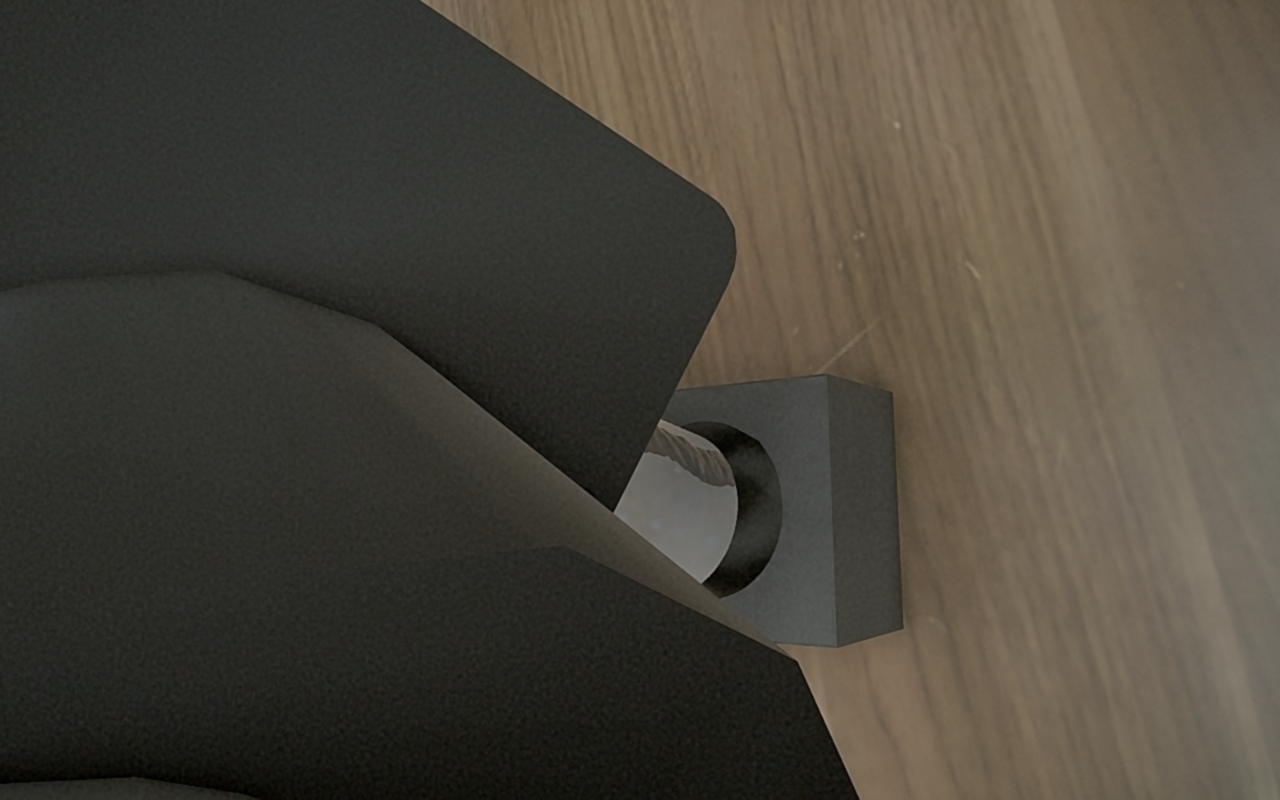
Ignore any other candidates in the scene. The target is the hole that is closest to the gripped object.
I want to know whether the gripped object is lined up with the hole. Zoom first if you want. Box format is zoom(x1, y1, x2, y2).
zoom(460, 260, 860, 660)
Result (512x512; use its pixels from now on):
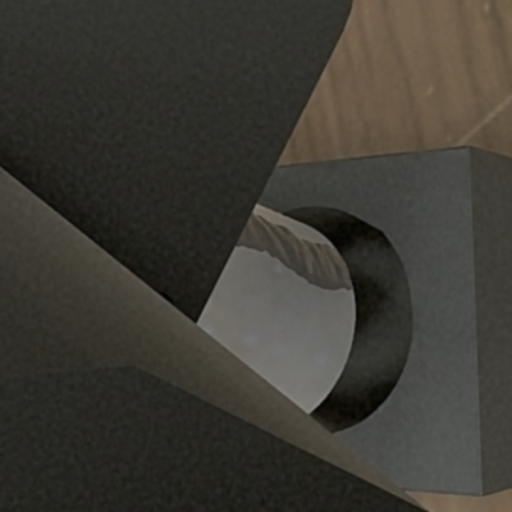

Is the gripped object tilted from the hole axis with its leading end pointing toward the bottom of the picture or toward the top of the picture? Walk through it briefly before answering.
Leading end at (265, 326)
10 mm back along its center line: (235, 317)
If it were straight, that would be at (237, 326)
The difference has a component of 9.0 px toward the top of the picture
At about 4.96 px/mm, that's 9.0 / 4.96 = 1.8 mm
Its tail end leans asin(1.8 / 10) = 10° that way, so its leading end points toward the bottom of the picture
Answer: down

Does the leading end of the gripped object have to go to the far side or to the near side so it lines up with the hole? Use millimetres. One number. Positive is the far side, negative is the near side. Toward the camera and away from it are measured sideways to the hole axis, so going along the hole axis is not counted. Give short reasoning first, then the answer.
Leading end at (265, 326), hole at (309, 319)
Gap along the axis ≈ 4.7 mm
Pushed straight in, it lands at (277, 326)
Its miss has a component of 32.6 px to the far side
Scale that way ≈ 4.01 px/mm
Offset = 32.6 / 4.01 = 8.1 mm
Answer: -8.1

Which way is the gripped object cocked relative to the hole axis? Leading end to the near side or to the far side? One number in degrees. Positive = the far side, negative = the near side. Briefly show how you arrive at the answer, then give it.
Leading end at (265, 326)
10 mm back along its center line: (235, 317)
If it were straight, that would be at (237, 326)
The difference has a component of 2.4 px to the far side
At about 4.03 px/mm, that's 2.4 / 4.03 = 0.6 mm
Its tail end leans asin(0.6 / 10) = 3° that way, so its leading end points to the near side
Answer: -3
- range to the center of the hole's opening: 25.2 cm
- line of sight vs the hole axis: 32°
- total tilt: 11°
